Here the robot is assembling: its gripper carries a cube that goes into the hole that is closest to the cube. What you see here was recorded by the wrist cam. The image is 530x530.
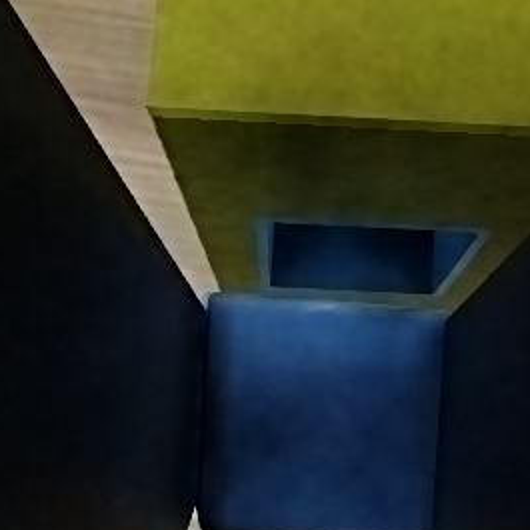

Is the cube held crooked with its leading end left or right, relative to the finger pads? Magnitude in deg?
0 degrees
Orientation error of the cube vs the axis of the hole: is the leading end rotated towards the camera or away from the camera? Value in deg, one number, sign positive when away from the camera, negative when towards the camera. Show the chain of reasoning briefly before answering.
If it were straight, the cube would be seen about 74° from end-on
It's seen about 90° from end-on
Its back end leans 90 - 74 = 16° away from the camera, so its leading end points towards the camera
Answer: -16
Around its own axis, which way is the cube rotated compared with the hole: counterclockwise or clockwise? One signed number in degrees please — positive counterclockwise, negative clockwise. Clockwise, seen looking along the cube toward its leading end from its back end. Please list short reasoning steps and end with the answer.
Across its leading end, its midline runs from (202, 290) to (417, 307)
Matched to the hole, that would run from (203, 290) to (422, 307)
So it's rolled about 9° clockwise
Answer: -9
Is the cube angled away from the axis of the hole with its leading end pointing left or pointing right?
right
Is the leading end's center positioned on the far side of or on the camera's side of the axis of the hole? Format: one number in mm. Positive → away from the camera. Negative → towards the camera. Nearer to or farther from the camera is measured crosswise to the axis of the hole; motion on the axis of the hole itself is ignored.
-19.3
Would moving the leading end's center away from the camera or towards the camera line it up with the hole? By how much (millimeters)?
away, 19.3 mm
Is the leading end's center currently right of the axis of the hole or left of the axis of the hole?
left
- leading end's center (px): (313, 299)
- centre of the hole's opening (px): (360, 263)
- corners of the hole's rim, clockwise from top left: (261, 221), (479, 232), (435, 295), (270, 286)
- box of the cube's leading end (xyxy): [202, 290, 459, 309]
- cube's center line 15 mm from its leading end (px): (304, 408)
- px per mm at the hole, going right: 6.0
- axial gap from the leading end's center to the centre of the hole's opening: 12.0 mm
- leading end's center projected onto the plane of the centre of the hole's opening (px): (317, 215)
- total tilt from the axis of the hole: 16 degrees
